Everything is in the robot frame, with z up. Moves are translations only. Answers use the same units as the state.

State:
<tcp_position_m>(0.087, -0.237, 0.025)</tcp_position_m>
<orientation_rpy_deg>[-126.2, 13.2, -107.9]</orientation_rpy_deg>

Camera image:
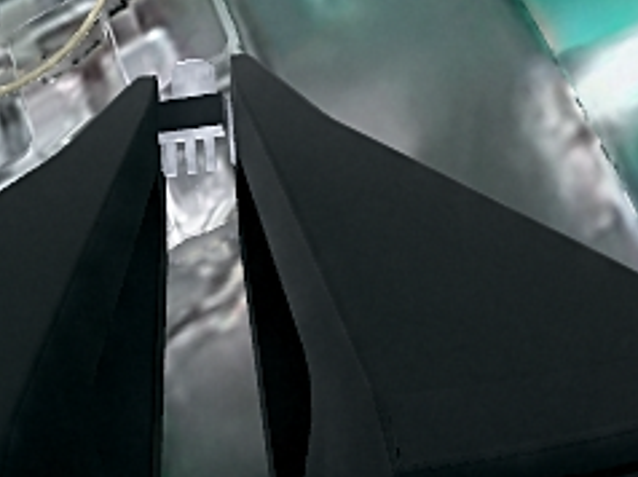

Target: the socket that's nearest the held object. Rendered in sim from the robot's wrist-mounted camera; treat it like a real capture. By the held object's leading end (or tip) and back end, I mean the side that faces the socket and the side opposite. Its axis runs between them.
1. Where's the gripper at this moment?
(0.087, -0.237, 0.025)
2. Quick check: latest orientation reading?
[-126.2, 13.2, -107.9]
